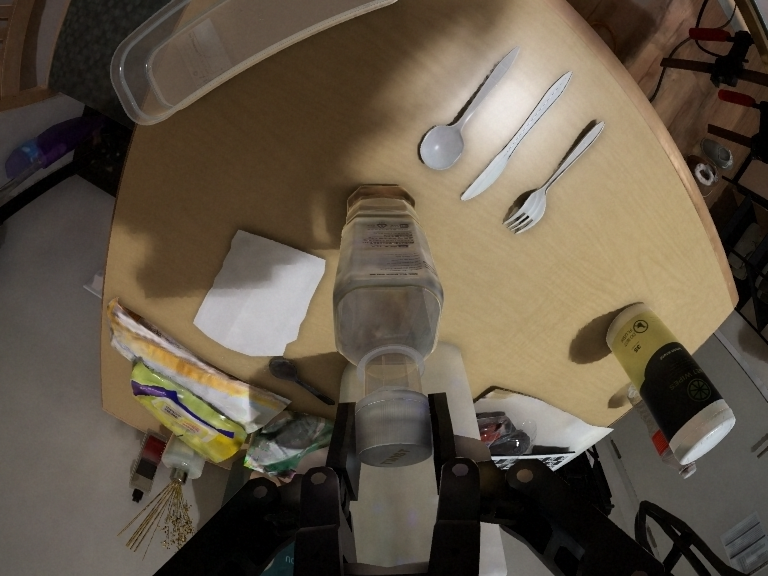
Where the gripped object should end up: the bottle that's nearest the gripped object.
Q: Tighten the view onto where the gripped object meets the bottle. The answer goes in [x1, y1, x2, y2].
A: [300, 340, 460, 500]
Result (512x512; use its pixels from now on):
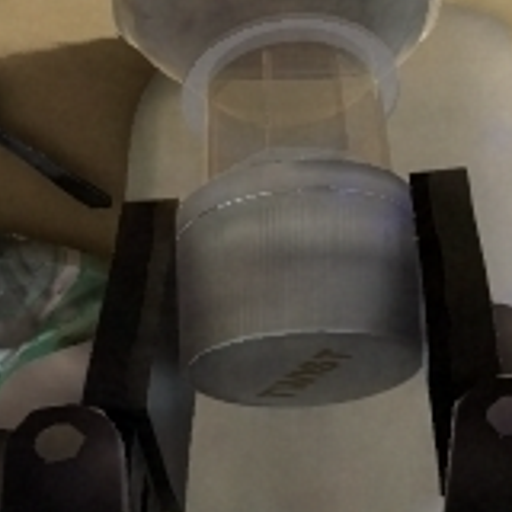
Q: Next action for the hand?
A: Swing the gripped object's tail end 10° toward the viewer, pivoting on its leading end. Shift the gripped object 4 mm away from the viewer. Then push it straight on.
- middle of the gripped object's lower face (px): (296, 218)
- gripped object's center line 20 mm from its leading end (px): (305, 362)
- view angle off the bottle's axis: 53°
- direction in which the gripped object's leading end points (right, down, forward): [-0.04, -0.69, 0.73]
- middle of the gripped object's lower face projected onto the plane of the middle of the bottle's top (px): (294, 190)
